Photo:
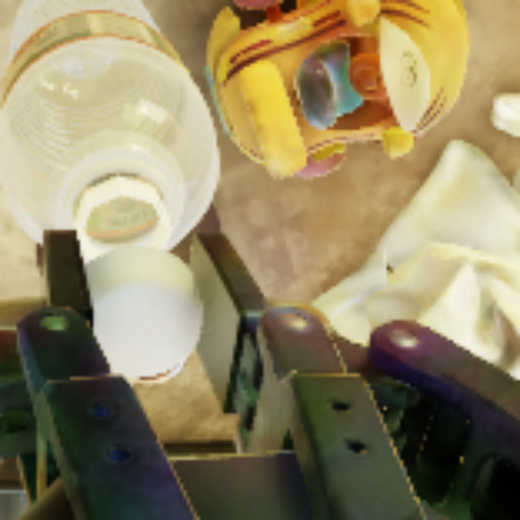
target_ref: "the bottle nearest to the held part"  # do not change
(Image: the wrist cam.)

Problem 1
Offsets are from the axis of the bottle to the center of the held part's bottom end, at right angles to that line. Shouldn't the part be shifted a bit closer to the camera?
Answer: Yes
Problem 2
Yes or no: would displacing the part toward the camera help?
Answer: Yes
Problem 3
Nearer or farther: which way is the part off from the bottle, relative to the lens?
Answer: Farther
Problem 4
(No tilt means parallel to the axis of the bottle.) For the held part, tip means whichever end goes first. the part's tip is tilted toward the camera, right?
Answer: yes
